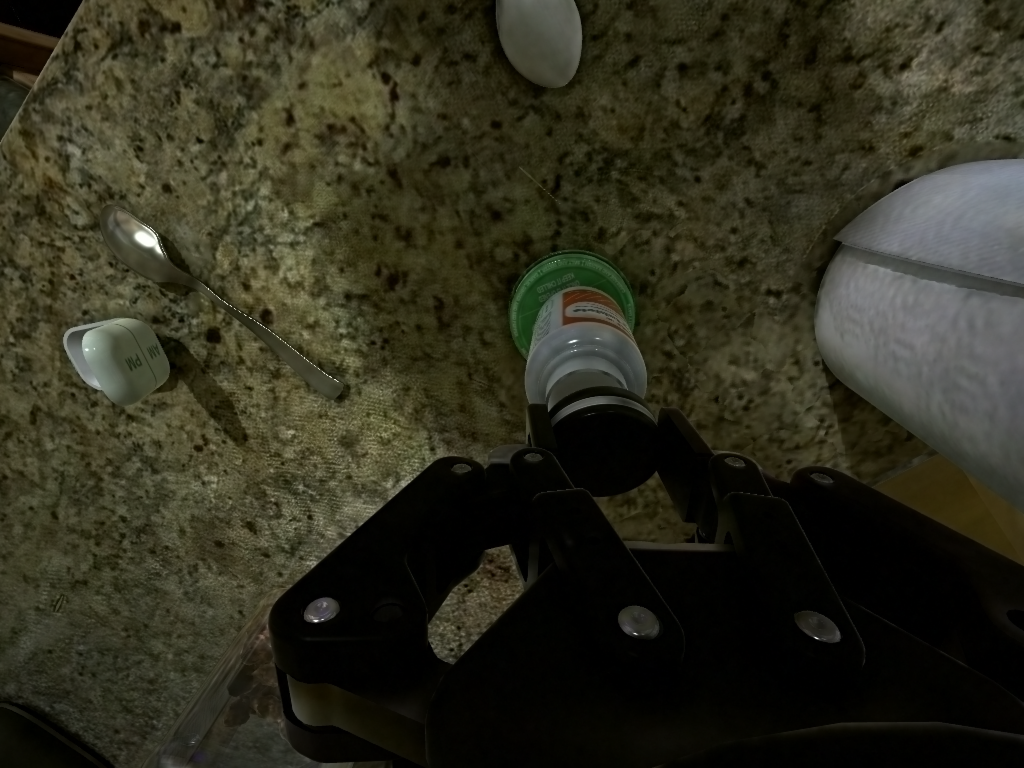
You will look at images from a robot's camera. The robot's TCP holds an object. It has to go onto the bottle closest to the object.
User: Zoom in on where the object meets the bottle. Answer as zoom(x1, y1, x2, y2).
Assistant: zoom(490, 280, 700, 490)
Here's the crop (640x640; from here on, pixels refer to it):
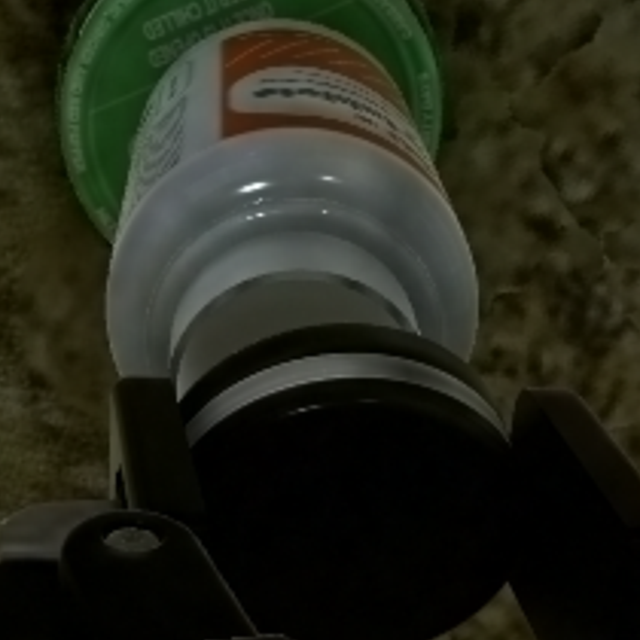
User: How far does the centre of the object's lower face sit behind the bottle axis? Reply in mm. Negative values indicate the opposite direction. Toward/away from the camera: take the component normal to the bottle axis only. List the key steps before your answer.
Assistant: Leading end at (329, 458), bottle at (297, 392)
Gap along the axis ≈ 8.3 mm
Pushed straight on, it lands at (324, 425)
Its miss has a component of 36.5 px away from the viewer
Scale that way ≈ 7.4 px/mm
Offset = 36.5 / 7.4 = 4.9 mm
Answer: 4.9
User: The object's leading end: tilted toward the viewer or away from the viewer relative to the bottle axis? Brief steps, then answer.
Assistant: If it were straight, the object would be seen about 28° from end-on
It's seen about 42° from end-on
Its rear end leans 42 - 28 = 14° away from the viewer, so its leading end points toward the viewer
Answer: toward
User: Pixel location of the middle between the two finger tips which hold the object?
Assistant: (332, 456)
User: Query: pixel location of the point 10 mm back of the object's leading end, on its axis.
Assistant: (340, 517)
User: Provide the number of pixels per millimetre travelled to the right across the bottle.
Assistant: 8.4
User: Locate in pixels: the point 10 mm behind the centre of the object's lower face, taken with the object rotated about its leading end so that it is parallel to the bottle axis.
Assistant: (335, 500)
